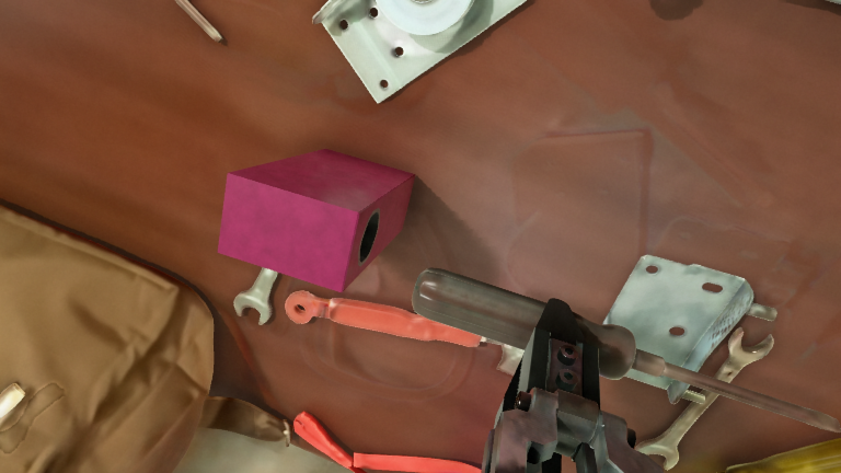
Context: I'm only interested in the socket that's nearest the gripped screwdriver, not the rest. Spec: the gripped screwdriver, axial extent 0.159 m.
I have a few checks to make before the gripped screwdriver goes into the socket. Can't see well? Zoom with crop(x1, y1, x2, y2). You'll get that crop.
crop(270, 100, 600, 430)
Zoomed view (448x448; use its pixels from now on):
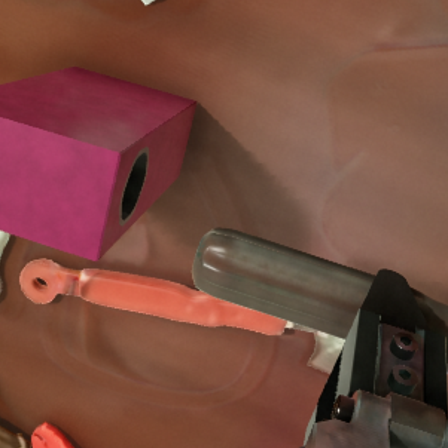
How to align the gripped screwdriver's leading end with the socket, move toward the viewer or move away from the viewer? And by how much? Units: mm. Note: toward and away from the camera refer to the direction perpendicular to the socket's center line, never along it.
away, 5.6 mm
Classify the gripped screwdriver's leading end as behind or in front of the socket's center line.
in front
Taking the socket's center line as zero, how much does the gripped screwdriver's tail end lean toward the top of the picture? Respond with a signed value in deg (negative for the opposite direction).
0
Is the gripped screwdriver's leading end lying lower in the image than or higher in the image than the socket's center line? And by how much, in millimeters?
lower, 13.9 mm
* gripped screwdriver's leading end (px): (197, 254)
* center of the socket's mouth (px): (134, 186)
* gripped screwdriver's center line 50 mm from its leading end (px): (365, 308)
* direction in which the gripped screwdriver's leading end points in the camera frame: [-0.95, -0.29, 0.14]
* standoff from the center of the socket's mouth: 25.3 mm
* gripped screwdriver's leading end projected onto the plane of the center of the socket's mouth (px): (116, 228)
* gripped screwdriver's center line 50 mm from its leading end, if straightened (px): (365, 307)
